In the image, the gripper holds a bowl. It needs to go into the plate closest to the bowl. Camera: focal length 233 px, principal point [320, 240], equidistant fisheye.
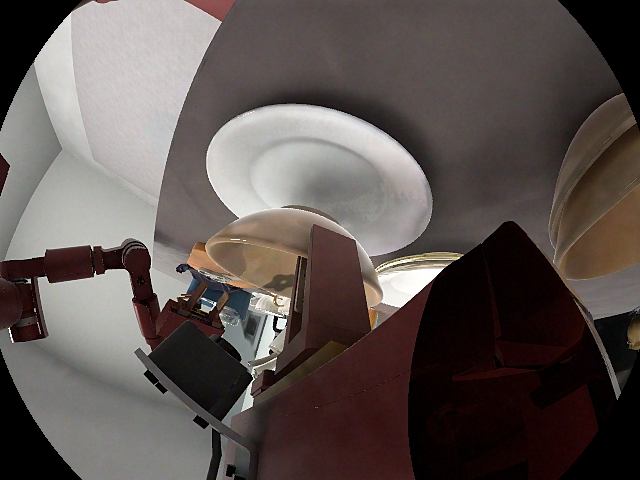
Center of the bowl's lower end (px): [307, 226]
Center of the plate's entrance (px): [311, 208]
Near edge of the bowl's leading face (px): [313, 208]
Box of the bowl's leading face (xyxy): [273, 204, 343, 243]
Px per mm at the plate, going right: 1.3
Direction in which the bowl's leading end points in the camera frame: [0.24, -0.87, 0.42]

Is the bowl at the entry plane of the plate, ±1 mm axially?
No
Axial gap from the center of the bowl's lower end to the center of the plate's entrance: 8.5 mm
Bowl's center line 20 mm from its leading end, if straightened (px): [301, 248]
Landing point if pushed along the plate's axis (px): [310, 217]

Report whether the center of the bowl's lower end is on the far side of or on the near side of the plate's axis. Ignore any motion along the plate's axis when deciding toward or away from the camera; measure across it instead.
Far side

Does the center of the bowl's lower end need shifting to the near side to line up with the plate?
Yes
